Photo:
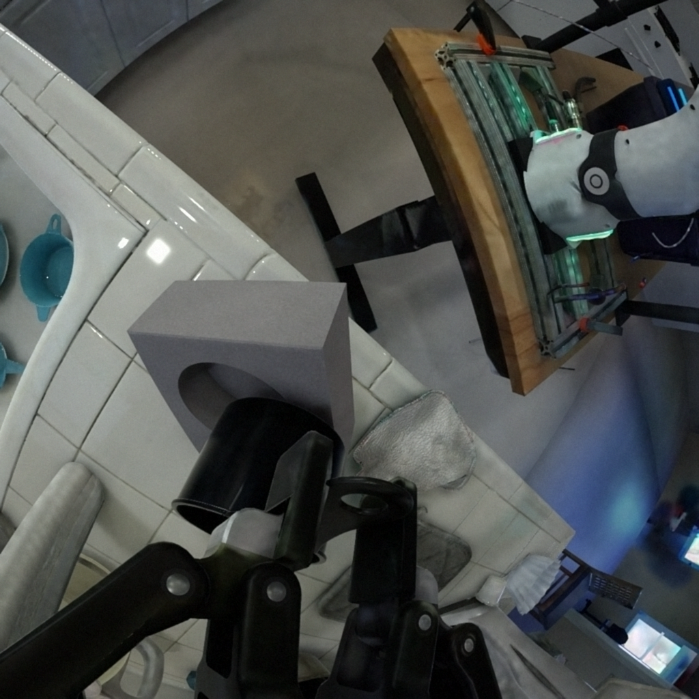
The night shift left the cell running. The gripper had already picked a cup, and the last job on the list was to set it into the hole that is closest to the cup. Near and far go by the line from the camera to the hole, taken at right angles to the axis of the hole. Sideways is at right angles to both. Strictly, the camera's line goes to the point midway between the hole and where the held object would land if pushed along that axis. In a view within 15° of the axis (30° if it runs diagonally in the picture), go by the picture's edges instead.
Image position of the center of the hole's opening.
[235, 411]

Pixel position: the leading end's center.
[283, 435]

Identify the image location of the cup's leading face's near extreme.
[301, 405]

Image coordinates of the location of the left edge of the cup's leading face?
[225, 409]

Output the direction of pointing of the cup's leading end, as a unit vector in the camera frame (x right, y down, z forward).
[0.20, -0.67, 0.71]

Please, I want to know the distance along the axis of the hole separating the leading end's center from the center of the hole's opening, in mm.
4 mm

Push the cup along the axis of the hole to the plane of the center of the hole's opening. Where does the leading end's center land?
[285, 430]

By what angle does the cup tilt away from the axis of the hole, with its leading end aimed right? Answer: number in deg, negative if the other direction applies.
0

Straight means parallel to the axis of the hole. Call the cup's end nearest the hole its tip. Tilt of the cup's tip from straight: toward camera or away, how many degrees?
Toward, 2°
